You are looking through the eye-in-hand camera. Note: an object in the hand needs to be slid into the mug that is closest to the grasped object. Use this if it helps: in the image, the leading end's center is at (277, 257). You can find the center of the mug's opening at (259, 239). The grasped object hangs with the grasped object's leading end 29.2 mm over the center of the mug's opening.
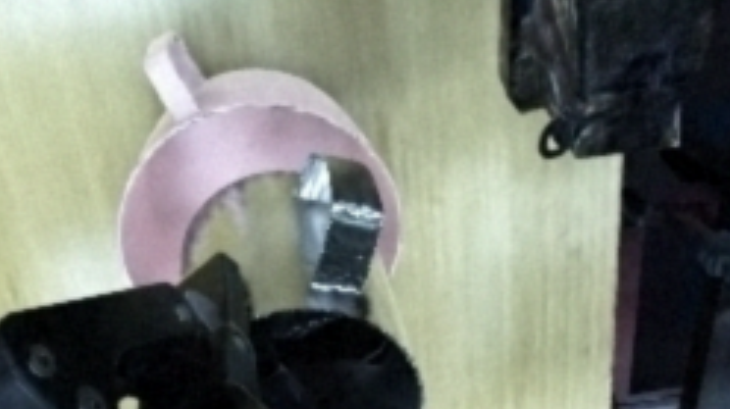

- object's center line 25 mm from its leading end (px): (283, 293)
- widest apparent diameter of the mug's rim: 277 px
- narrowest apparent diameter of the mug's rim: 244 px

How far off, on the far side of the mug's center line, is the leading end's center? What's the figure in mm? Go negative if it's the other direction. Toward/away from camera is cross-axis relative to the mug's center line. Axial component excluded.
-7

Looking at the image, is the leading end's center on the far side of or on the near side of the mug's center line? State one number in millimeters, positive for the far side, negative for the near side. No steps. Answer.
-7
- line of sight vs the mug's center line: 29°
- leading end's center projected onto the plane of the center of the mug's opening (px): (272, 223)
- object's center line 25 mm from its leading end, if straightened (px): (283, 293)
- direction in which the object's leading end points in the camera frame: [-0.01, -0.34, 0.94]
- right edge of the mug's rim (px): (399, 222)

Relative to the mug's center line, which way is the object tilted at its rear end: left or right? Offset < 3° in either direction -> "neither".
neither

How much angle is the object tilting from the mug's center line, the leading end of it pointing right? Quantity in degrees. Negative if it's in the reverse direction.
0
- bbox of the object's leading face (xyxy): [182, 169, 373, 337]
